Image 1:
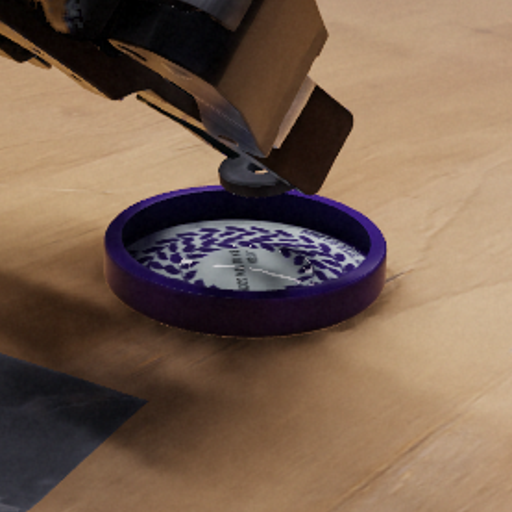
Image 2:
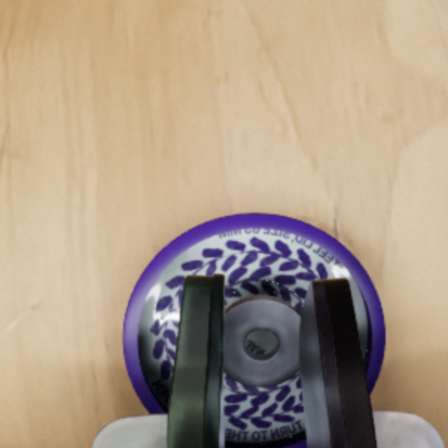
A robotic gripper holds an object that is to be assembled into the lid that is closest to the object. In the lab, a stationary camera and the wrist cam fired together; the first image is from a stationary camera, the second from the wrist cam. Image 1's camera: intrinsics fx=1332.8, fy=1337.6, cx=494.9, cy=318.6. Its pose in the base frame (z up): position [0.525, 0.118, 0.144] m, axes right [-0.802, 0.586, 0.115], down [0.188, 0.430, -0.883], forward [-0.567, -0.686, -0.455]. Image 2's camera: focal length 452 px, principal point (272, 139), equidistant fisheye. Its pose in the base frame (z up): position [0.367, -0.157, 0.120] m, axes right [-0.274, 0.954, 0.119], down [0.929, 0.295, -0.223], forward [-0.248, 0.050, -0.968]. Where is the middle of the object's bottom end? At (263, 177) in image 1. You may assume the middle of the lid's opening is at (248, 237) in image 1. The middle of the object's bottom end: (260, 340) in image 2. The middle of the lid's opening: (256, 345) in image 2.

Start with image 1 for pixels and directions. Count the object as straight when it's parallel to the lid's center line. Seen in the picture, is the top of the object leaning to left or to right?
left

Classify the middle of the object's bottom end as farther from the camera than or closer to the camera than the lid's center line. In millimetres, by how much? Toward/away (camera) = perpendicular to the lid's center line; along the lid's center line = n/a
farther, 3.5 mm

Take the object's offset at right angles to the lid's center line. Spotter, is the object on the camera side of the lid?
No

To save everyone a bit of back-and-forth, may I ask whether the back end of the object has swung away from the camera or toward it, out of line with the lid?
Toward

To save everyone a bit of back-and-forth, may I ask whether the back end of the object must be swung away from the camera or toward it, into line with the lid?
Away

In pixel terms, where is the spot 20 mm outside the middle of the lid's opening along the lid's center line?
(250, 157)

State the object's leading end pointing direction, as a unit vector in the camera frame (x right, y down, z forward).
[0.01, 0.83, 0.55]

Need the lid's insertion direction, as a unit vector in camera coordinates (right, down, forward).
[-0.11, 0.88, 0.46]

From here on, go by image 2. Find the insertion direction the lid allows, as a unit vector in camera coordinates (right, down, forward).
[-0.12, 0.22, 0.97]

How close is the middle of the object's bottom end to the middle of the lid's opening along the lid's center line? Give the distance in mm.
14.0 mm

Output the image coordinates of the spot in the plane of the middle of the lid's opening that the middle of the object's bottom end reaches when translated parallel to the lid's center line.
(255, 327)

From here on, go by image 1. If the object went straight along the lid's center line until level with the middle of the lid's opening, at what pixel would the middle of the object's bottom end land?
(261, 231)

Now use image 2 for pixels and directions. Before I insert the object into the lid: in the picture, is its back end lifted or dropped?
Dropped

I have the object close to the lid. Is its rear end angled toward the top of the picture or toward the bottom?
Bottom

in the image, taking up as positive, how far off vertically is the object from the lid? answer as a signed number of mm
+4.6 mm

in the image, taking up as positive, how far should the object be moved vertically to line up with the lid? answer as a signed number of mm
-4.6 mm
